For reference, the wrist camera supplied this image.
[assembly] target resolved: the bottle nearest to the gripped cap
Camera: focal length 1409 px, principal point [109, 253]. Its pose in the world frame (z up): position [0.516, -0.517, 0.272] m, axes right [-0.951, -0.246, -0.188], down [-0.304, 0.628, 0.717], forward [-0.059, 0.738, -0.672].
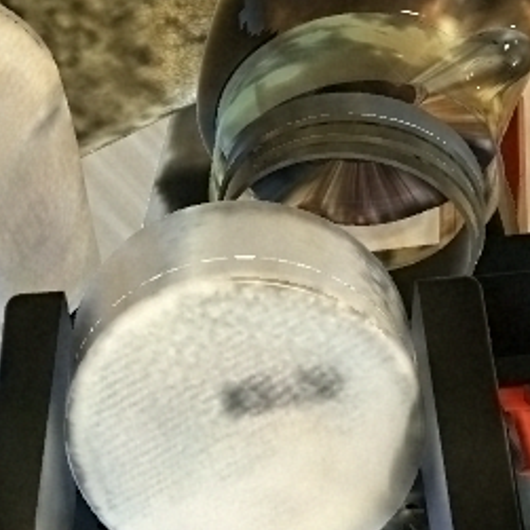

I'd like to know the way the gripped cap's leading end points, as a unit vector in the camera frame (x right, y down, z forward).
[0.06, -0.42, 0.91]
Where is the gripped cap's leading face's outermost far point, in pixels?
[230, 495]
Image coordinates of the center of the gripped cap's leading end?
[239, 354]
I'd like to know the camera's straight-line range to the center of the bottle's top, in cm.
18.4 cm
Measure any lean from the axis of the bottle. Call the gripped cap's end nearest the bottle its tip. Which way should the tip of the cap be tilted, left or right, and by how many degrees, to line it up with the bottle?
Right, 7 degrees
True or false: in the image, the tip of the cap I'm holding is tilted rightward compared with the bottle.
False
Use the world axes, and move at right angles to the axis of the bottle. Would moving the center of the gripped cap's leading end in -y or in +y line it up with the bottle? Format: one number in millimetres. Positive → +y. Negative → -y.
-3.8
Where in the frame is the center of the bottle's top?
[345, 248]
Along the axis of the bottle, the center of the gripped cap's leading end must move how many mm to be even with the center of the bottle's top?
19.2 mm
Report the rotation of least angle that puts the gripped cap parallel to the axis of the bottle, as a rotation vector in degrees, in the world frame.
[-23, 1, 0]
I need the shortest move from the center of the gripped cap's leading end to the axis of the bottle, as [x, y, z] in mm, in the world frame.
[-10.6, -3.8, 0.0]
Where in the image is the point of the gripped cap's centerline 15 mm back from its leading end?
[242, 419]
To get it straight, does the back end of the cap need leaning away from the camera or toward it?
Away from the camera
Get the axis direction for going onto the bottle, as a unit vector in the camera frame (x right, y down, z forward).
[0.19, -0.72, 0.67]
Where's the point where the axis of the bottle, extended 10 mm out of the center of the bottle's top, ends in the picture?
[339, 305]
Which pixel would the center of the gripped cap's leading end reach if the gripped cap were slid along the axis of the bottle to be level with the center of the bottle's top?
[258, 241]
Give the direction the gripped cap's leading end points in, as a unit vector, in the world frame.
[0.02, 0.39, -0.92]
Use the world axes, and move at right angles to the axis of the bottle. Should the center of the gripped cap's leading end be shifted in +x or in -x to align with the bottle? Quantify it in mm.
-x, 10.6 mm
